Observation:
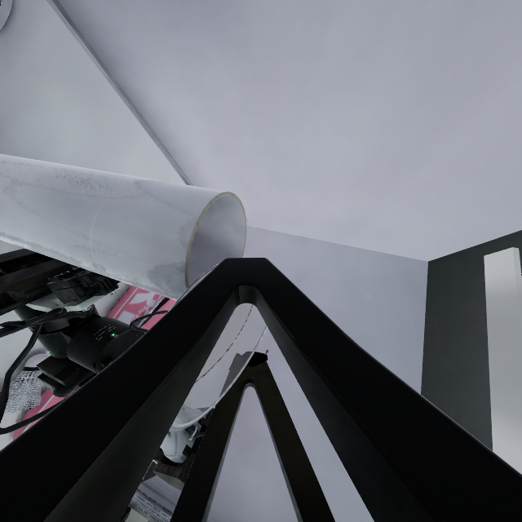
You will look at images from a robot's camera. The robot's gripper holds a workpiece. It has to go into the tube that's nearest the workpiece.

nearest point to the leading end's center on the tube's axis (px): (246, 258)
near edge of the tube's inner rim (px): (196, 230)
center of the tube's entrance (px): (225, 252)
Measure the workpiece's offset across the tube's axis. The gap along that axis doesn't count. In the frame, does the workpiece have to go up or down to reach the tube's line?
It has to go up in the frame.
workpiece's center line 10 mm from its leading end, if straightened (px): (239, 328)
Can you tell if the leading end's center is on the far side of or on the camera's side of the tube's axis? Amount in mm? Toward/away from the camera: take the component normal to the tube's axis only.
camera's side, 11.6 mm
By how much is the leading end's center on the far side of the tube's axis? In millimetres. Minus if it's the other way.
-11.6
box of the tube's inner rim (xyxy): [187, 195, 245, 307]
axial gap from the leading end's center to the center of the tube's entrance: 13.3 mm
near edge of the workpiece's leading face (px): (160, 322)
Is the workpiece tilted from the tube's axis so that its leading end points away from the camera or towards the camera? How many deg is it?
away, 10.6°
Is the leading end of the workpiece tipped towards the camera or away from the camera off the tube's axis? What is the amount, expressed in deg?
away, 10.6°
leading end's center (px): (218, 321)
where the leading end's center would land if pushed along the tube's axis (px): (193, 312)
